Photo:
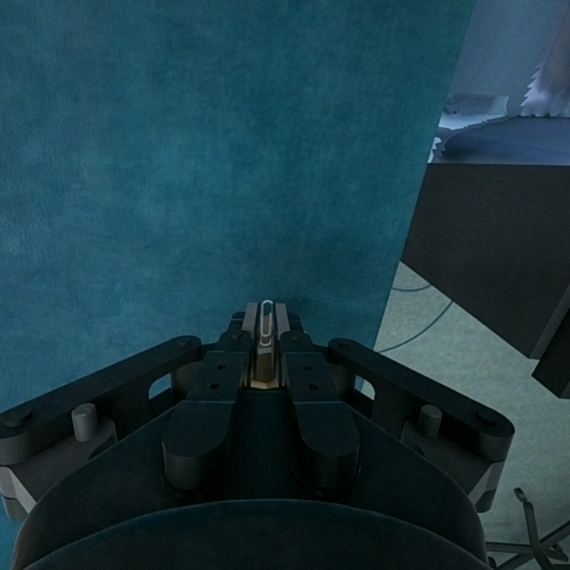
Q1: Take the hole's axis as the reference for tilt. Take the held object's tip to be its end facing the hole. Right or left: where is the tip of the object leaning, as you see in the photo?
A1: left
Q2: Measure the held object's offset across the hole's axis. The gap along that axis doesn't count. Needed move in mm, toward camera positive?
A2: 3.3 mm
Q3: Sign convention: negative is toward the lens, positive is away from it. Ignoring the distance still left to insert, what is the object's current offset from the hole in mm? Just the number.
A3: 3.3
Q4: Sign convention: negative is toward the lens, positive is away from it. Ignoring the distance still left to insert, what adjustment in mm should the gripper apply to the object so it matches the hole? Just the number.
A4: -3.3
